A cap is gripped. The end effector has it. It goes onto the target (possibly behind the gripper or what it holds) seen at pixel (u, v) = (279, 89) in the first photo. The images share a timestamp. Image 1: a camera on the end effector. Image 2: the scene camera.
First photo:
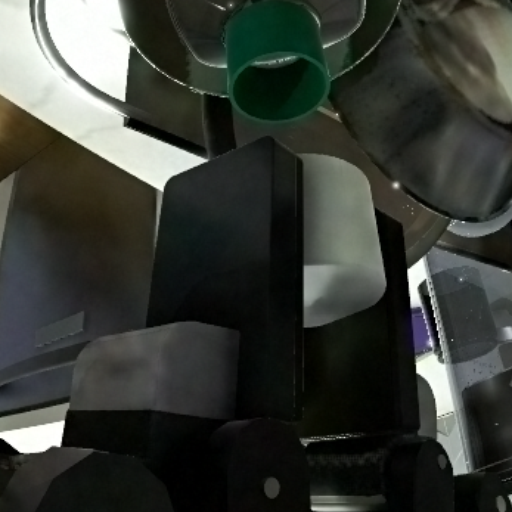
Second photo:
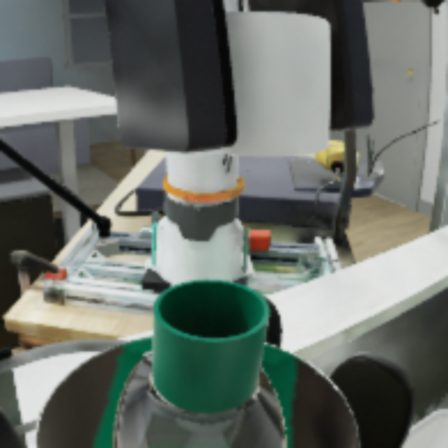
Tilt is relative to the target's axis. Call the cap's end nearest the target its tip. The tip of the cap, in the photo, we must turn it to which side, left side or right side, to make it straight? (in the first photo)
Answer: left
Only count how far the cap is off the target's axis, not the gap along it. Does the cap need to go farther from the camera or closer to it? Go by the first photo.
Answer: Farther from the camera, by 5 mm.
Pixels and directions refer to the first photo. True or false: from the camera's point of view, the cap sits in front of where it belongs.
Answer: True
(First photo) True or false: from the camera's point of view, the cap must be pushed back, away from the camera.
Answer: True
